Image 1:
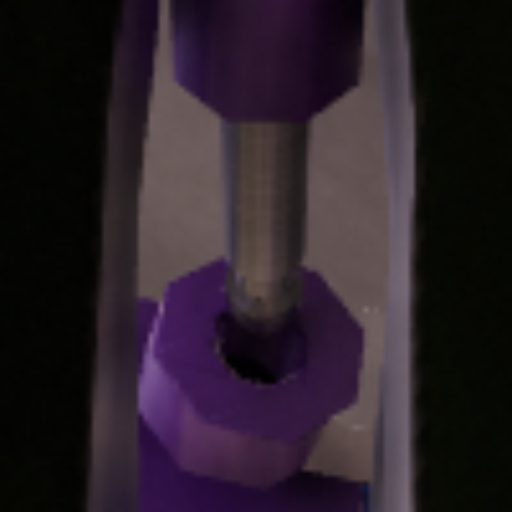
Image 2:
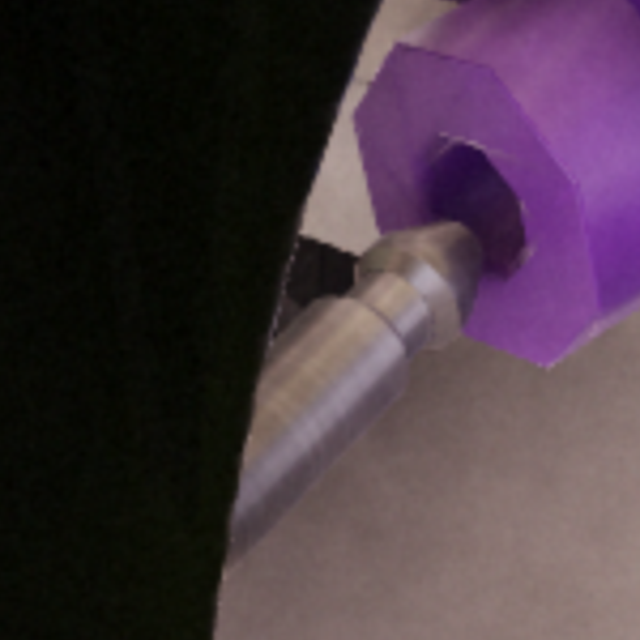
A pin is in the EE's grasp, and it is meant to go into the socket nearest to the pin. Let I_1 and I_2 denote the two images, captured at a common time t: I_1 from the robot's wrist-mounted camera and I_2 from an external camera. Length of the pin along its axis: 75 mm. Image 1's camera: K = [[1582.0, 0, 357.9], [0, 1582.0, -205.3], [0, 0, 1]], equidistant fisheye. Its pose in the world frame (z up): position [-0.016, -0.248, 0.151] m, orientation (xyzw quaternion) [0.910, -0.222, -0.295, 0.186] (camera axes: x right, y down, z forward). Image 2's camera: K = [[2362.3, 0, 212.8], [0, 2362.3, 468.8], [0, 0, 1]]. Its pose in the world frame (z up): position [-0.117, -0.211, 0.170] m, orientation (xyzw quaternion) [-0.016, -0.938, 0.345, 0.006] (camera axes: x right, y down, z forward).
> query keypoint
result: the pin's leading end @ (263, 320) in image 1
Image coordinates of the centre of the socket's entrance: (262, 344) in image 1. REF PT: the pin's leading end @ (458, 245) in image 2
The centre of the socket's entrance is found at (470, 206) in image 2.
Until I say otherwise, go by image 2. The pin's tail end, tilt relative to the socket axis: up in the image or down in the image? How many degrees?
Down, 9.6°
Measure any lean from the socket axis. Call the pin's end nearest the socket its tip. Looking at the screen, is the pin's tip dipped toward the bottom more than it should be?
No
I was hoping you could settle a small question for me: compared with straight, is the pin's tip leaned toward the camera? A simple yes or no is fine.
No
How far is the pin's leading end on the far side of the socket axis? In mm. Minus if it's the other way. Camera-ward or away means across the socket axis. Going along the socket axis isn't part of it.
0.5
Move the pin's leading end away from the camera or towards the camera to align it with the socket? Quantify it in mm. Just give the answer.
Towards, 0.5 mm
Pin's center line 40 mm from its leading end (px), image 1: (267, 42)
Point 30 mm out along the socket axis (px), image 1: (333, 178)
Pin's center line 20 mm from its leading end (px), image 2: (279, 426)
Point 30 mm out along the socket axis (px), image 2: (112, 435)
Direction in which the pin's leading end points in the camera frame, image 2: [0.60, -0.60, 0.53]
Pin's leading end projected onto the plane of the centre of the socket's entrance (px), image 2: (480, 231)
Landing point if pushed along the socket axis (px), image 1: (259, 330)
